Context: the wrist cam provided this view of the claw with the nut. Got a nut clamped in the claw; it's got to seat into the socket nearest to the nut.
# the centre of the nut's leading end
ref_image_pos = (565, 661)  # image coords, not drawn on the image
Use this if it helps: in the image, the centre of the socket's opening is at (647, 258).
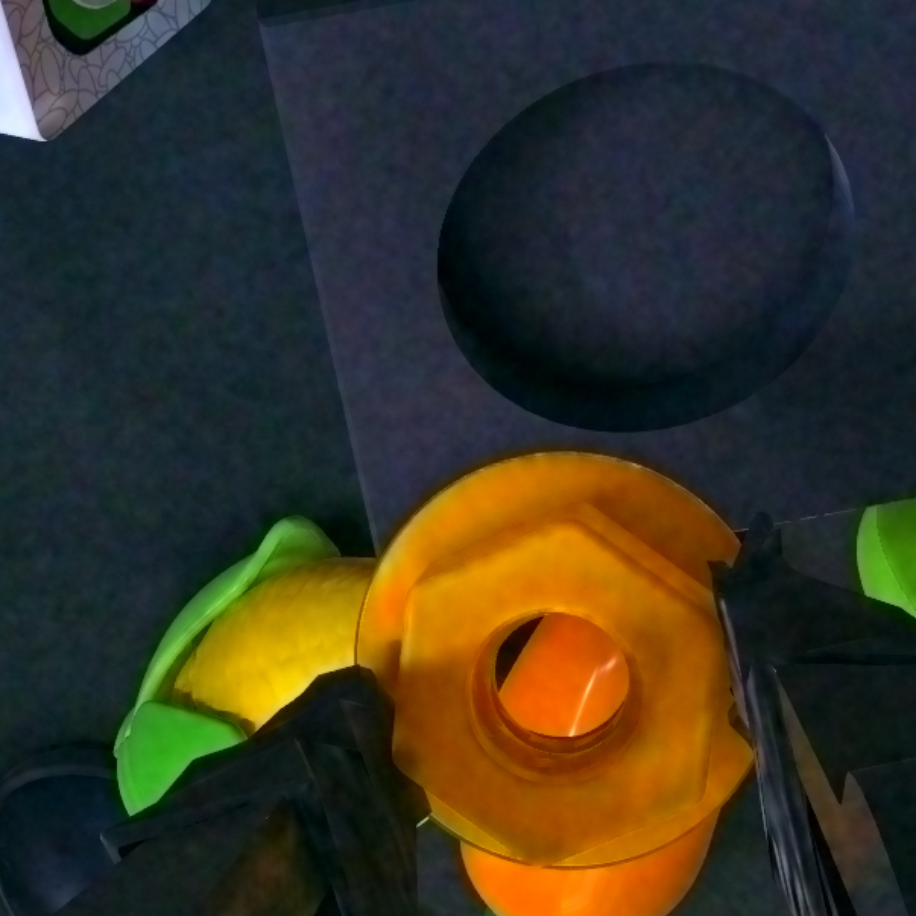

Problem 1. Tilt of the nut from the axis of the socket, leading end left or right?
Right
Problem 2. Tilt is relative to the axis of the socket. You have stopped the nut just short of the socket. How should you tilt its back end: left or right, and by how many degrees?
Right, 4°
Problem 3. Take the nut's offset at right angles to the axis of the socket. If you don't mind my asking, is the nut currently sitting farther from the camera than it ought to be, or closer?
farther
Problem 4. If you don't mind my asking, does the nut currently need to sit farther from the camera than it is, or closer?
closer
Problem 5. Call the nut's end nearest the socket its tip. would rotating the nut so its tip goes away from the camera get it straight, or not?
no
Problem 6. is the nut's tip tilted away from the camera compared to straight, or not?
yes
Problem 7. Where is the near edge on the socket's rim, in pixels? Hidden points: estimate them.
(600, 71)
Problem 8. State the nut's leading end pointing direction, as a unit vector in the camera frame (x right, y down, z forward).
[0.11, -0.14, 0.98]
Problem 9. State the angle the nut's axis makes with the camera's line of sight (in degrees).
13 degrees
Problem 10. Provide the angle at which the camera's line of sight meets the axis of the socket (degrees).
32 degrees
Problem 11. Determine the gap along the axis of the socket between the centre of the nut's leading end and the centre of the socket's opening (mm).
27.3 mm
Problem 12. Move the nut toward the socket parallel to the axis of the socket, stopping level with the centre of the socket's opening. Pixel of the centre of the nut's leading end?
(521, 467)
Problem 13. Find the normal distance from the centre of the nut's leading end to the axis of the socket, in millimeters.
23.8 mm
